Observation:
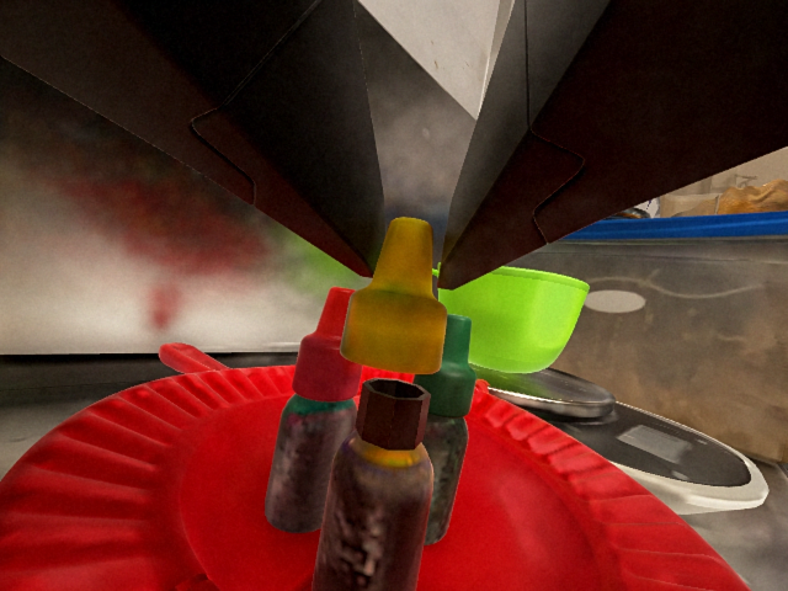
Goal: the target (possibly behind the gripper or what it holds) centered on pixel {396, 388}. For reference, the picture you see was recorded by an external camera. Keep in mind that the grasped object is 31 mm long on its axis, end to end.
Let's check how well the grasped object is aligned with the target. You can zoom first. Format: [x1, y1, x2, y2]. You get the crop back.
[240, 100, 590, 450]
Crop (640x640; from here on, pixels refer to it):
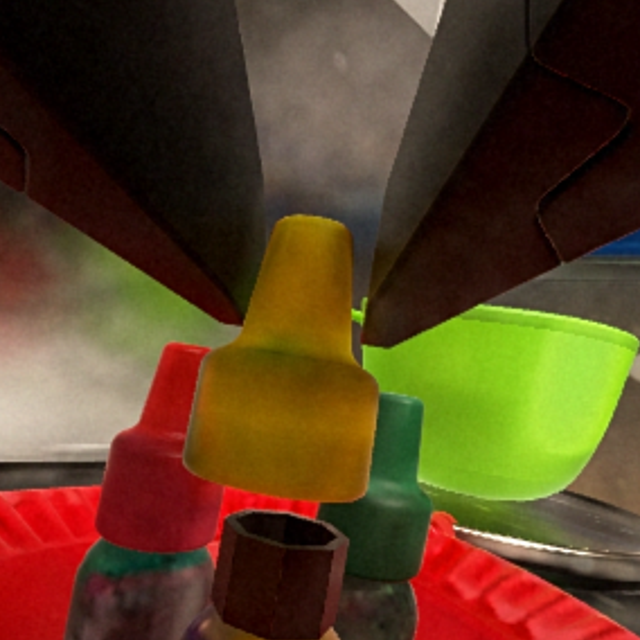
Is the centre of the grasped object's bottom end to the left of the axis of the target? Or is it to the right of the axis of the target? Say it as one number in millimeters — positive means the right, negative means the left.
-2.7
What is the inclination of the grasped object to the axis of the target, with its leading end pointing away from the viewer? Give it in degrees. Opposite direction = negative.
-2
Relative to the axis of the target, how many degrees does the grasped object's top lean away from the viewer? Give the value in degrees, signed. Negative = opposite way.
+2
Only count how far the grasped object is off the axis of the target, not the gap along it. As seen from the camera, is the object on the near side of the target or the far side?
near
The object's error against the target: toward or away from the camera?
Toward
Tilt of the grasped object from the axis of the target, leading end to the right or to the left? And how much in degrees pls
right, 1 degree
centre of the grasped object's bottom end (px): (272, 481)
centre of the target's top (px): (286, 527)
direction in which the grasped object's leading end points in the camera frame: [-0.16, 0.99, -0.04]
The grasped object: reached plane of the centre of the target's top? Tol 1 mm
no
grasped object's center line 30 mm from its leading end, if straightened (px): (316, 225)
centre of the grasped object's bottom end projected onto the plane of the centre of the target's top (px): (261, 547)
